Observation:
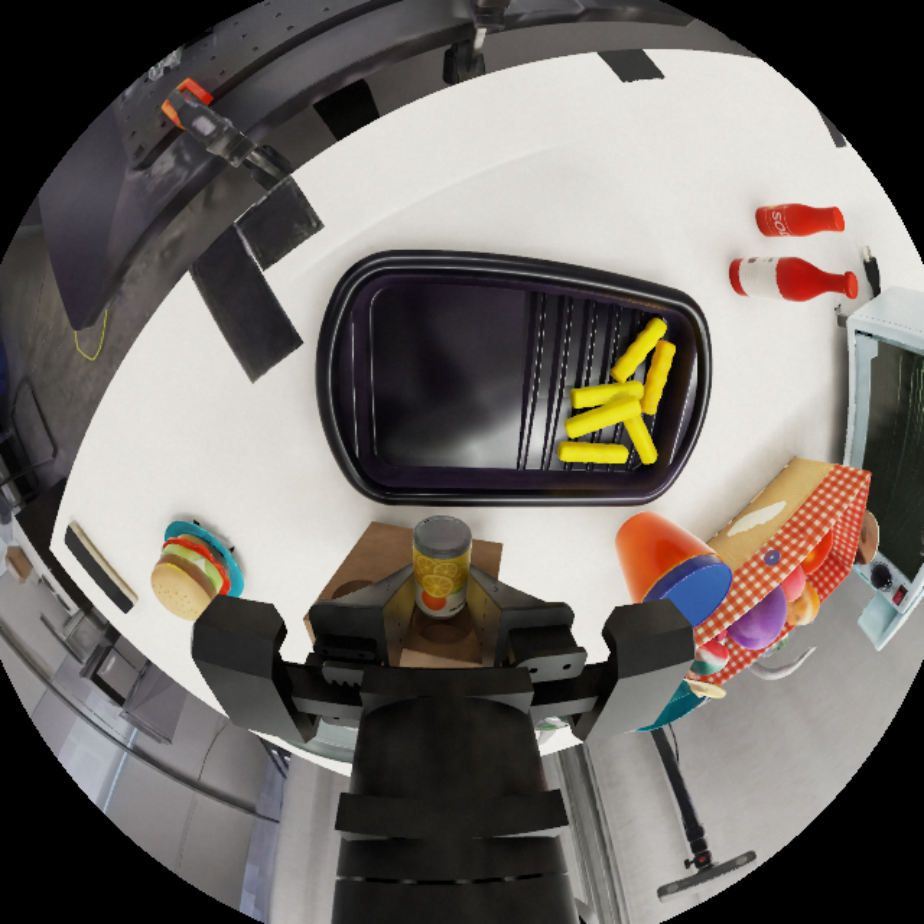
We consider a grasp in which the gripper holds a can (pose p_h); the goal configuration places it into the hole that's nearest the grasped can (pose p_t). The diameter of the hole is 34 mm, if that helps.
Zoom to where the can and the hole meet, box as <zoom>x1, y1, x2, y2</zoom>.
<zoom>350, 480, 560, 690</zoom>
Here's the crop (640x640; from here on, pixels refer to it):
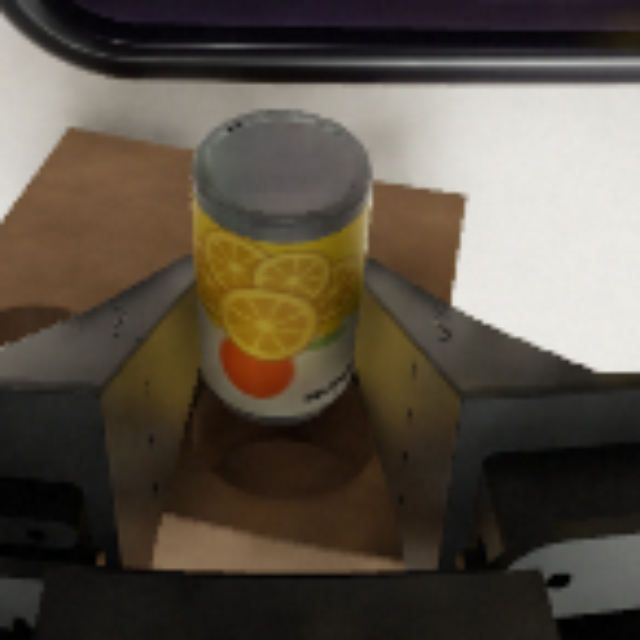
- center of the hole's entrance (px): (285, 425)
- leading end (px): (276, 376)
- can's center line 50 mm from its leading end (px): (282, 176)
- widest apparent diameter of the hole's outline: 188 px
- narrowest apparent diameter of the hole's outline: 142 px
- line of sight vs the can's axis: 38 degrees
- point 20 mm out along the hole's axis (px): (288, 351)
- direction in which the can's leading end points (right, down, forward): [-0.06, 0.88, 0.47]
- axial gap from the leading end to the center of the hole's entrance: 1.6 mm
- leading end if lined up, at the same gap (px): (285, 419)
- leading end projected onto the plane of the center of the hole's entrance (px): (276, 382)

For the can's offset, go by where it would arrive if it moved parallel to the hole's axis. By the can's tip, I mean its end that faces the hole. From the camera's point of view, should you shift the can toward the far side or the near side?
The near side

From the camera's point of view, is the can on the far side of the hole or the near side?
The far side

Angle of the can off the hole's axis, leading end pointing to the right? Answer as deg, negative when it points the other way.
0

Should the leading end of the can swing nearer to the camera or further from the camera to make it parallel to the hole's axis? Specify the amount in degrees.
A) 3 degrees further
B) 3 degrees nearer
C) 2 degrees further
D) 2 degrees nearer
B
